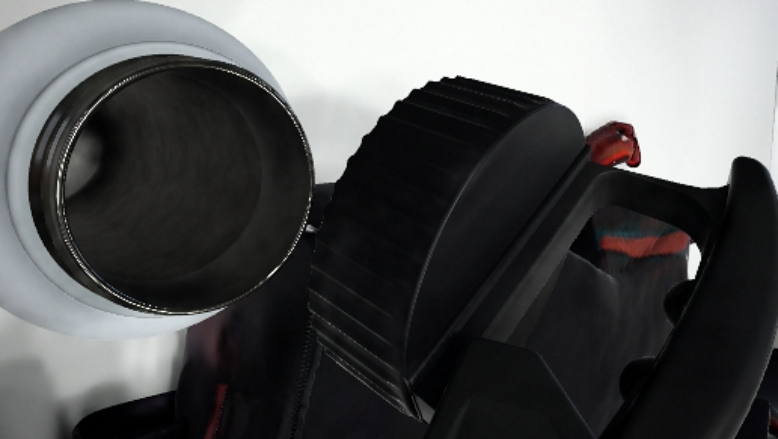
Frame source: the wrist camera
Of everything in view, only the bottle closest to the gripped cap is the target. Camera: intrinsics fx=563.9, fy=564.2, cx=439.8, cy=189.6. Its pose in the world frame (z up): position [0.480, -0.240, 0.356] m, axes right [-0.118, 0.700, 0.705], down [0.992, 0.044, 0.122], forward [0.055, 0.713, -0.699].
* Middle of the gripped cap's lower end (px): [423, 226]
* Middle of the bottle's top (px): [205, 190]
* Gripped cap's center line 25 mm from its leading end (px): [519, 271]
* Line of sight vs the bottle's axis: 24°
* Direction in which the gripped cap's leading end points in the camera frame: [-0.80, -0.33, 0.50]
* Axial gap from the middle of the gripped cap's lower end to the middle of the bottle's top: 35.4 mm
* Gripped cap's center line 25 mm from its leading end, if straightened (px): [511, 247]
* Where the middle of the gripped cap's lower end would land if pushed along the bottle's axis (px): [333, 204]
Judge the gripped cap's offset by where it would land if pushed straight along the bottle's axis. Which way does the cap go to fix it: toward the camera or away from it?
Toward the camera, 34.2 mm.
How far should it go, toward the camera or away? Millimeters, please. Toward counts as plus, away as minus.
+34.2 mm
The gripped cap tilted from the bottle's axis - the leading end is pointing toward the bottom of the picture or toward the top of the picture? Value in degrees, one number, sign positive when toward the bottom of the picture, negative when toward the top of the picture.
-9
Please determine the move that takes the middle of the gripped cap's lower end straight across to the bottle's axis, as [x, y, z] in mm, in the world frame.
[-2.2, -34.4, 0.0]
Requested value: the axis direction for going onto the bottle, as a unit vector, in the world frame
[0.00, 0.00, -1.00]
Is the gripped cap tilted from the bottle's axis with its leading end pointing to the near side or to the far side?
Near side
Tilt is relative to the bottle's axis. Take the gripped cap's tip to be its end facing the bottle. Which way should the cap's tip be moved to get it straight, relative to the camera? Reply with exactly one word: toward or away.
away
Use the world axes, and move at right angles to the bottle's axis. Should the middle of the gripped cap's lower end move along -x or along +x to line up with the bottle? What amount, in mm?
2.2 mm -x
